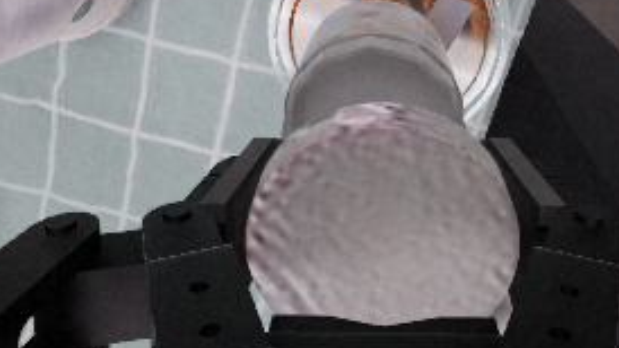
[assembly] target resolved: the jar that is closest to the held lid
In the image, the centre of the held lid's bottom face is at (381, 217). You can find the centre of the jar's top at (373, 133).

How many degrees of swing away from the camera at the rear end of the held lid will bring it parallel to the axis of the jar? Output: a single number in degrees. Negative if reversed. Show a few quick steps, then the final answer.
If it were straight, the held lid would be seen about 36° from end-on
It's seen about 35° from end-on
Its rear end leans 36 - 35 = 1° closer to the camera, so its leading end points farther from the camera
Answer: 1
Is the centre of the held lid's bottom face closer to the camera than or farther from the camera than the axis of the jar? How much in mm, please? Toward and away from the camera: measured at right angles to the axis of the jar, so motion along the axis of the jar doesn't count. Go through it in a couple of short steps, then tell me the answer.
Leading end at (381, 217), jar at (373, 133)
Gap along the axis ≈ 32.0 mm
Pushed straight on, it lands at (381, 142)
Its miss has a component of 9.3 px farther from the camera
Scale that way ≈ 3.39 px/mm
Offset = 9.3 / 3.39 = 2.7 mm
Answer: 2.7 mm farther
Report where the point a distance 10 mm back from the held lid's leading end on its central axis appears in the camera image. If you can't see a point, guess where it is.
(381, 248)
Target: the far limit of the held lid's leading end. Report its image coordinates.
(378, 321)
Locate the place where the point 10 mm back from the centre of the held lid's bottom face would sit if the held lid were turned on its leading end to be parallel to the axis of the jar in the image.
(381, 249)
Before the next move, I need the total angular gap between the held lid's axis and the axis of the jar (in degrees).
1
